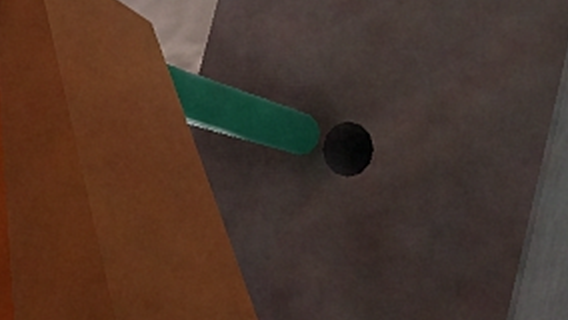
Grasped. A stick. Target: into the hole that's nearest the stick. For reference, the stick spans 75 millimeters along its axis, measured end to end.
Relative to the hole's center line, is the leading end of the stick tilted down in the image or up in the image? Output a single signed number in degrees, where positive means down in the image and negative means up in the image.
+1
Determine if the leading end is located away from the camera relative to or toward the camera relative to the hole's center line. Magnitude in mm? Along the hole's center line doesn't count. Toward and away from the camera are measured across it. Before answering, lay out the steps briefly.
Leading end at (301, 134), hole at (347, 149)
Gap along the axis ≈ 0.6 mm
Pushed straight in, it lands at (304, 134)
Its miss has a component of 45.6 px away from the camera
Scale that way ≈ 7.68 px/mm
Offset = 45.6 / 7.68 = 5.9 mm
Answer: 5.9 mm away
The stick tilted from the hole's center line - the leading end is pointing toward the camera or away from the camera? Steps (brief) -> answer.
If it were straight, the stick would be seen about 32° from end-on
It's seen about 28° from end-on
Its back end leans 32 - 28 = 4° toward the camera, so its leading end points away from the camera
Answer: Away
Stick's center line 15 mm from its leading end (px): (237, 113)
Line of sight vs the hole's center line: 29°
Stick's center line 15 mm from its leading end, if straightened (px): (228, 114)
